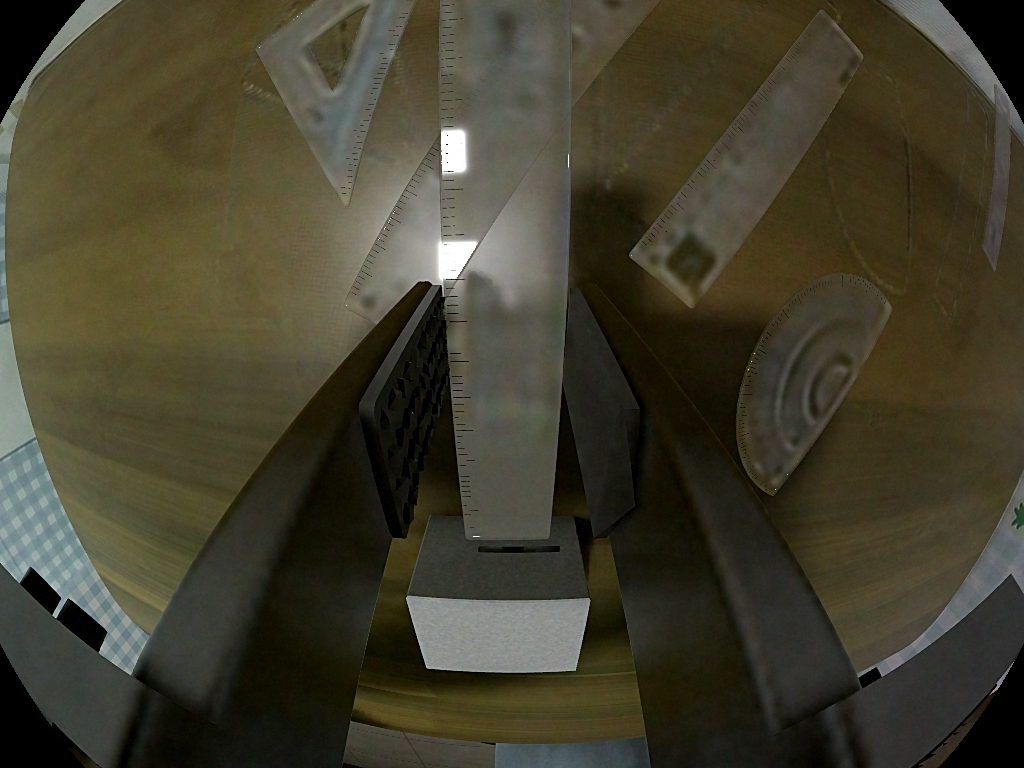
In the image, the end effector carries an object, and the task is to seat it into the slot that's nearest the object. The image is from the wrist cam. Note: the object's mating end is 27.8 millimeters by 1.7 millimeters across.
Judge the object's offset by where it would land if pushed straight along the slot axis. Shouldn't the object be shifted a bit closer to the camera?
No
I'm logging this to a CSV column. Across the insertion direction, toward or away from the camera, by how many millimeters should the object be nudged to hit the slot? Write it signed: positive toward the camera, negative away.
-5.5
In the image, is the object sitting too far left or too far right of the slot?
Left
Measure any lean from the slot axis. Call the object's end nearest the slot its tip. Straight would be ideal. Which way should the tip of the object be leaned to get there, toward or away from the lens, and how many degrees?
Toward the lens, 9°
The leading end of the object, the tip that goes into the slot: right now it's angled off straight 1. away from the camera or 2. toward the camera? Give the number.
1
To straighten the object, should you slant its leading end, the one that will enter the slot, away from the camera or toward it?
toward
